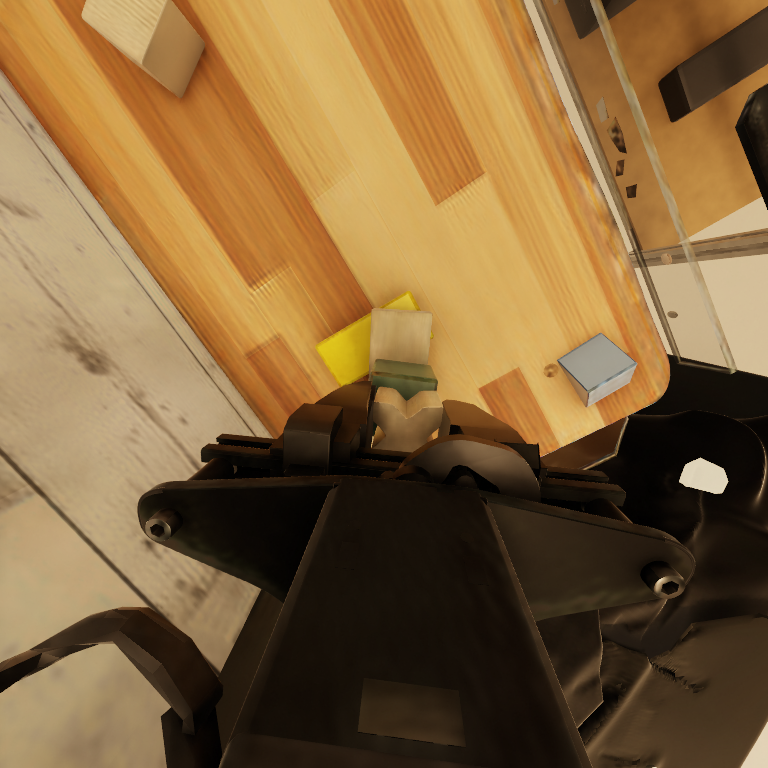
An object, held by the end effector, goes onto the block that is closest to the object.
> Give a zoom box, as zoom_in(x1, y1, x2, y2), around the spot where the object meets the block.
zoom_in(340, 330, 480, 470)
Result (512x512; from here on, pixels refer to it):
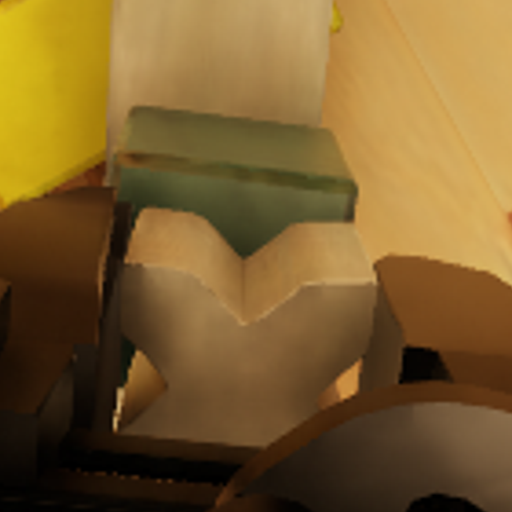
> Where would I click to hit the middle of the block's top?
(219, 289)
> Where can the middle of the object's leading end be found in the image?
(237, 316)
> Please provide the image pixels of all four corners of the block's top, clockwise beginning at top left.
(110, 150), (362, 183), (321, 420), (84, 389)
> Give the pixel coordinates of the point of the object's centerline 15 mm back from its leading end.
(238, 361)
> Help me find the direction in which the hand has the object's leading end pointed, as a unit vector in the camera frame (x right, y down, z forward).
[0.06, -0.21, 0.98]
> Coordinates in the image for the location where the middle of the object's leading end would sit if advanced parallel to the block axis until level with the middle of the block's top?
(237, 306)
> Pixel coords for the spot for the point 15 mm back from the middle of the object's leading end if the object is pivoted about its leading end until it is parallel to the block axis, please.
(239, 370)
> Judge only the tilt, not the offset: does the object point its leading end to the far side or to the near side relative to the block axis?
far side
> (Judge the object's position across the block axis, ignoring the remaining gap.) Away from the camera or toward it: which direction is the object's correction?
Toward the camera.
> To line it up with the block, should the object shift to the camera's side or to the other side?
the camera's side
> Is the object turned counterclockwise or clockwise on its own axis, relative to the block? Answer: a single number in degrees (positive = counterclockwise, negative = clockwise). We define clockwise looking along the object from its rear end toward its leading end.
2.4
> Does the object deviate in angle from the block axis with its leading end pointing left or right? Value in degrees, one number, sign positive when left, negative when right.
-0.4
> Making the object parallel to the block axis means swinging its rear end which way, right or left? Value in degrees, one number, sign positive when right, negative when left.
0.4
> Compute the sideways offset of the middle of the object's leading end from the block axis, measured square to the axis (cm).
0.31
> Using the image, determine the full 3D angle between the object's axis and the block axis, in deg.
3.8
